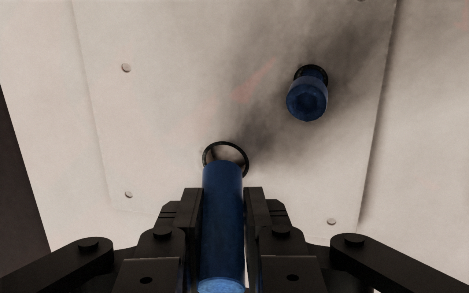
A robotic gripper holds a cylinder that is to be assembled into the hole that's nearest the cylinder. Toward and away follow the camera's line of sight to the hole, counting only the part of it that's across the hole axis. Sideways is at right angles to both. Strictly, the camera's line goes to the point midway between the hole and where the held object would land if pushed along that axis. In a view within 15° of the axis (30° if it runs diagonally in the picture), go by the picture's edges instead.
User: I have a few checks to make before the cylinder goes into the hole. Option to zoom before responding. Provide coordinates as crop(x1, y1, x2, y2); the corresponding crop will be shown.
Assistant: crop(70, 83, 280, 293)
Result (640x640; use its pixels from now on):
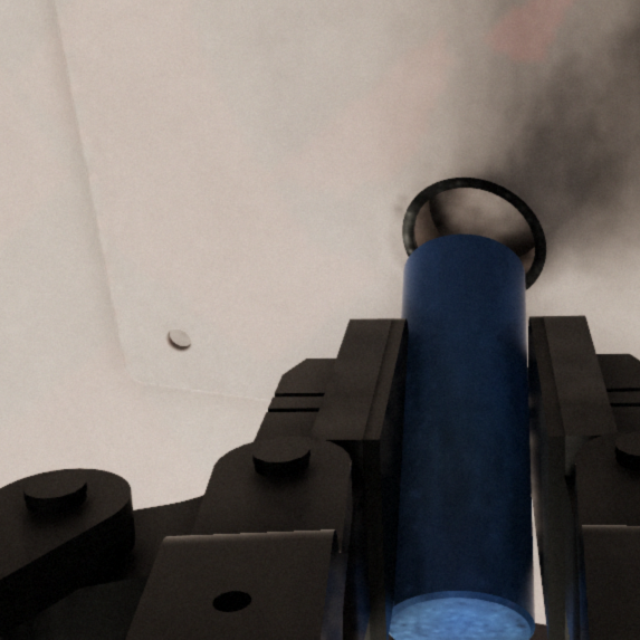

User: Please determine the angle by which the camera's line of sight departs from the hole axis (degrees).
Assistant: 35.1

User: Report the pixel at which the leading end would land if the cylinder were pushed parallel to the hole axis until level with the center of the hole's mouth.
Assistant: [472, 252]

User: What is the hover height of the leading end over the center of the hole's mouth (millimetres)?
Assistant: 5

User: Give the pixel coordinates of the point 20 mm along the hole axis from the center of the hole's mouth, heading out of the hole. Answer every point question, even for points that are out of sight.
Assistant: [434, 329]

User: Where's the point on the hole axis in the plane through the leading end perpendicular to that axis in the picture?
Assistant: [465, 261]

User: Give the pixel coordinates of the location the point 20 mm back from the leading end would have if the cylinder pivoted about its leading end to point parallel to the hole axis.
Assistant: [424, 363]

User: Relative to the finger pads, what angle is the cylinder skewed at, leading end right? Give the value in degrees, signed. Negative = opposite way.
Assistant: 0.6

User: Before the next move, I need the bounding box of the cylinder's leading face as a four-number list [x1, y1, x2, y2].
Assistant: [403, 231, 525, 309]

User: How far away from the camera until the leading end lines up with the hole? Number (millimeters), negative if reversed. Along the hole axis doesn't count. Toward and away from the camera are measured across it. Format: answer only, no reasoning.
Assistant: -2

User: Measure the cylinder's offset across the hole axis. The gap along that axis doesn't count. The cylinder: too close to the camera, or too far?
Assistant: Too far

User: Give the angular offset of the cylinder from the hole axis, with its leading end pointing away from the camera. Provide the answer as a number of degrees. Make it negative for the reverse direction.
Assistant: -11.1

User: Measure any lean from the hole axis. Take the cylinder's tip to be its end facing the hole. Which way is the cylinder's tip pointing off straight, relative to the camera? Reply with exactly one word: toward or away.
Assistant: toward

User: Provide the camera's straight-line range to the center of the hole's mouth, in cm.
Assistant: 17.5 cm

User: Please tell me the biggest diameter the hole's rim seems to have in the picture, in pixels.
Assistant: 125

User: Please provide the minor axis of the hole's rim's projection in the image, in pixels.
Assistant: 102

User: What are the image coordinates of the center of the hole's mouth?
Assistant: [473, 241]

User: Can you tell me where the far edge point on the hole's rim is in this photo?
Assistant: [453, 288]

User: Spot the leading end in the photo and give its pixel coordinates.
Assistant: [464, 271]

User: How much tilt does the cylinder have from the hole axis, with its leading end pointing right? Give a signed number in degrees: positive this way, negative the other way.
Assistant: -17.3

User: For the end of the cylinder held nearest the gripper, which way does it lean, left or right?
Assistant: right

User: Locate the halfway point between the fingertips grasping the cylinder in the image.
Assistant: [469, 416]
